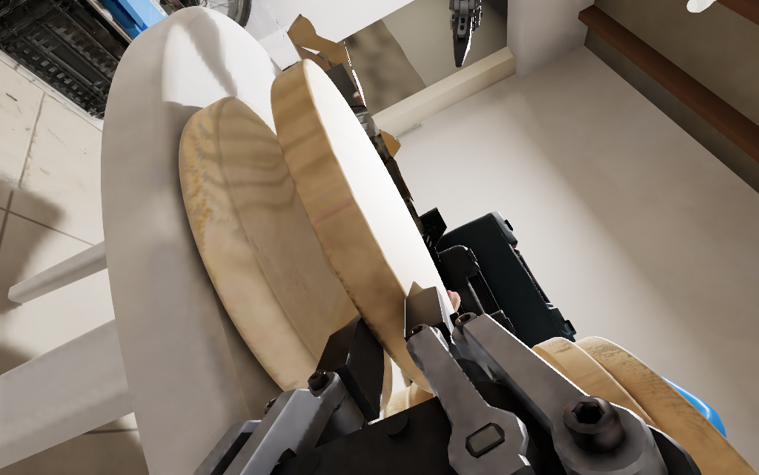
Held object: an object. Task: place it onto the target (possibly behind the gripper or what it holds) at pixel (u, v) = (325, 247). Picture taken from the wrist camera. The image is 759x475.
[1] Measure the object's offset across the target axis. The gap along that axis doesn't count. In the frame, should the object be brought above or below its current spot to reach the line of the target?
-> Above
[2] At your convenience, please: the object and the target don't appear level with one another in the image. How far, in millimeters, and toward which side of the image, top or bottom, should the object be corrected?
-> Toward the top, 3 mm
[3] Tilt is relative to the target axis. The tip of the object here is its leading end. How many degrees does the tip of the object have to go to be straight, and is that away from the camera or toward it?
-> 5°, toward the camera
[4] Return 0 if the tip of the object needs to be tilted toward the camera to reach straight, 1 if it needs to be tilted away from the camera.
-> 0
